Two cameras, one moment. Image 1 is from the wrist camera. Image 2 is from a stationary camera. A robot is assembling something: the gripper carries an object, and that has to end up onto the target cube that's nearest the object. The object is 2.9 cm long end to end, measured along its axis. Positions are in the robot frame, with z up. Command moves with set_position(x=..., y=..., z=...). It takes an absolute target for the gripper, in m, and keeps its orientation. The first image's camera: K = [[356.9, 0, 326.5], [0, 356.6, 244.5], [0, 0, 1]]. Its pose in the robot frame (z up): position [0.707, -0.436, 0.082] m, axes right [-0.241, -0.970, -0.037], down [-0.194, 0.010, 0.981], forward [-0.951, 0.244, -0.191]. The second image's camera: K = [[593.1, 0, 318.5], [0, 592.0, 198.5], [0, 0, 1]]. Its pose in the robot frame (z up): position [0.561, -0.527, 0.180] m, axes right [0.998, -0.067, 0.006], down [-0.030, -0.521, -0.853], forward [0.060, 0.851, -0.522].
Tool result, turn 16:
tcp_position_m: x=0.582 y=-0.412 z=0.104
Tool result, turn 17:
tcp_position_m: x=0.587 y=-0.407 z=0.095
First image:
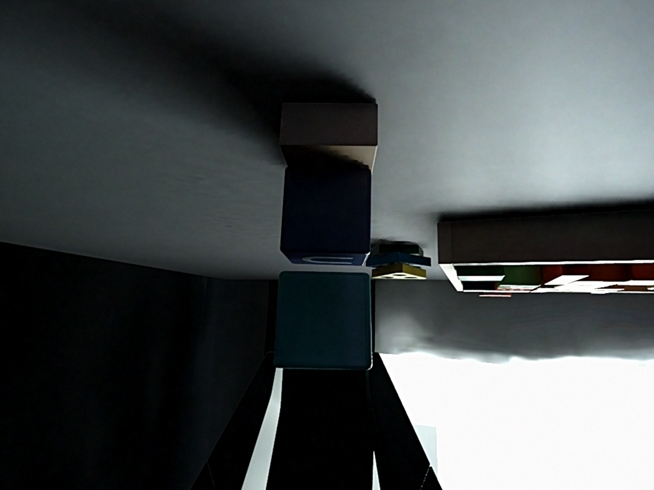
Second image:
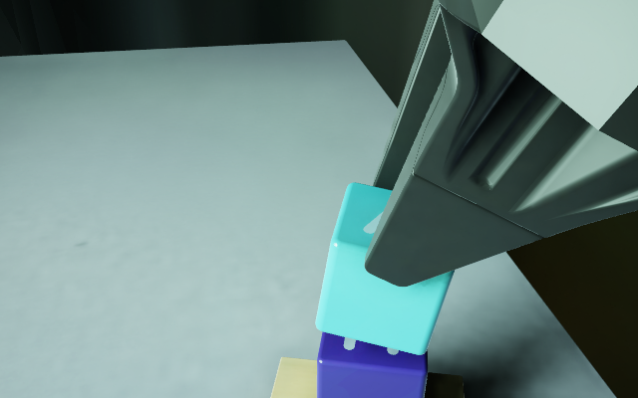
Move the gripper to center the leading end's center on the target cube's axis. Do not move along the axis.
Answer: set_position(x=0.587, y=-0.407, z=0.095)
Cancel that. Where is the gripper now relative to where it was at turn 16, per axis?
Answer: x=0.005 y=0.005 z=-0.009
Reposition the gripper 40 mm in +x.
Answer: set_position(x=0.627, y=-0.407, z=0.095)
